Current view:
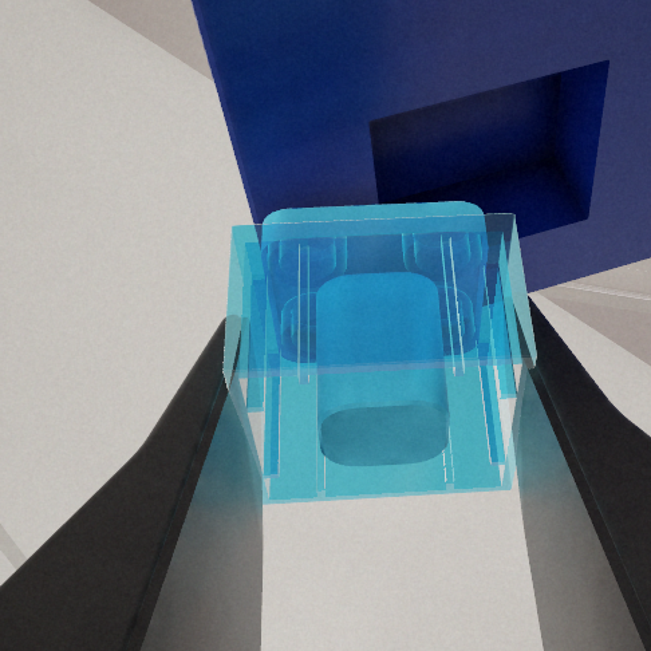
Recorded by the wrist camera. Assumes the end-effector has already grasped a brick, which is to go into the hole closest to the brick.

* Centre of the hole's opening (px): [490, 175]
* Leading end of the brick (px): [375, 270]
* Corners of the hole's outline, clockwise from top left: [368, 121], [609, 59], [588, 219], [387, 275]
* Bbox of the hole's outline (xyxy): [368, 59, 609, 275]
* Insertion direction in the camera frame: [-0.31, -0.76, 0.57]
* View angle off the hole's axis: 51°
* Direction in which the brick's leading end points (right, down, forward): [-0.07, -0.80, 0.60]
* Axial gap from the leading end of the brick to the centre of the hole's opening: 15.2 mm
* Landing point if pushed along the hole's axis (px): [344, 185]
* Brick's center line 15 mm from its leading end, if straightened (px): [410, 365]
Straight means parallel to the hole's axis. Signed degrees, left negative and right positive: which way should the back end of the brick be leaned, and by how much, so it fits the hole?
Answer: +13°
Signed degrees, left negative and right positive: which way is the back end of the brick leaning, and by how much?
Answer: -13°
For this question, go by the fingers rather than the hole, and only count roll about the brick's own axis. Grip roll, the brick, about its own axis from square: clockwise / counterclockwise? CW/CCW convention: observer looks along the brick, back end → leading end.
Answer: Clockwise
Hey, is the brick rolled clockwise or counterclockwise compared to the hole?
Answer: Clockwise
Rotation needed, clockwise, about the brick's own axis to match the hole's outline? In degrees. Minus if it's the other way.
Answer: -3
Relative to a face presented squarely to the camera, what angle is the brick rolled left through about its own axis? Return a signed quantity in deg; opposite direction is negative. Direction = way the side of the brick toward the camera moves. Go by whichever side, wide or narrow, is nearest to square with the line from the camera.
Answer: 0
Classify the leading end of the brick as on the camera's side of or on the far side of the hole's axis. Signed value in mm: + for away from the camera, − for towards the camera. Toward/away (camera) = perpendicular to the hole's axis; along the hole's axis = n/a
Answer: -10.4
